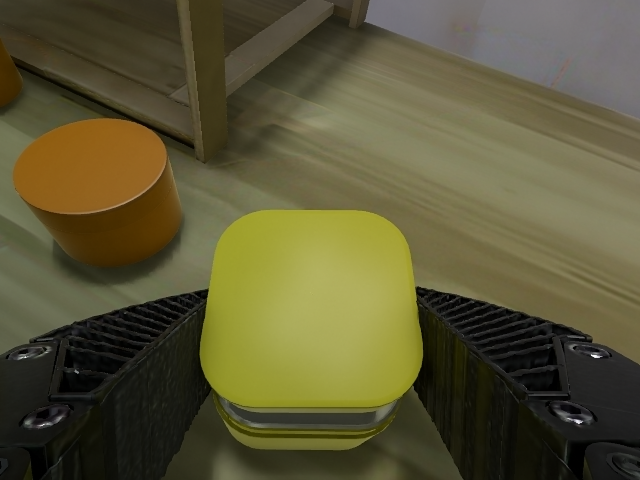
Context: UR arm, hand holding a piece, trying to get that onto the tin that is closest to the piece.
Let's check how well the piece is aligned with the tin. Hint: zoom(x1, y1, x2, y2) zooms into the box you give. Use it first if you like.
zoom(110, 130, 460, 480)
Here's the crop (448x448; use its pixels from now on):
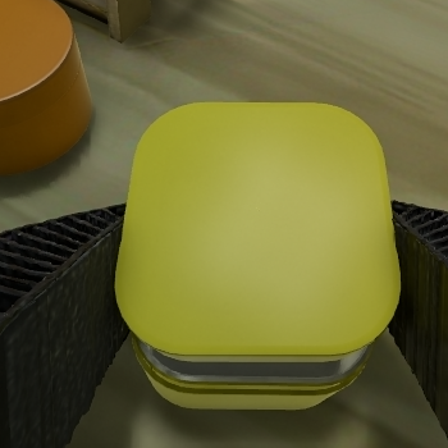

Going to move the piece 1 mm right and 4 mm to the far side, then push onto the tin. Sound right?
Not yet. That move goes the wrong way. Swing the piece's upper end 4.5 deg right and 7.1 deg to the far side, pivoting on its lower end. Shift the piece 1 mm right and 4 mm to the near side. Then slide it straight on.

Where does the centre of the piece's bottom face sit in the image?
(259, 228)

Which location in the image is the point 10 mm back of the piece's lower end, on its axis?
(259, 212)

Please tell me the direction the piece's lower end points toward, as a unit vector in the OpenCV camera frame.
[-0.01, 0.50, 0.86]

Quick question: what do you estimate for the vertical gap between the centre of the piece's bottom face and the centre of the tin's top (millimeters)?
8 mm

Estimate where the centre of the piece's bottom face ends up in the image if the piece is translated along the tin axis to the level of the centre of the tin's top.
(256, 242)
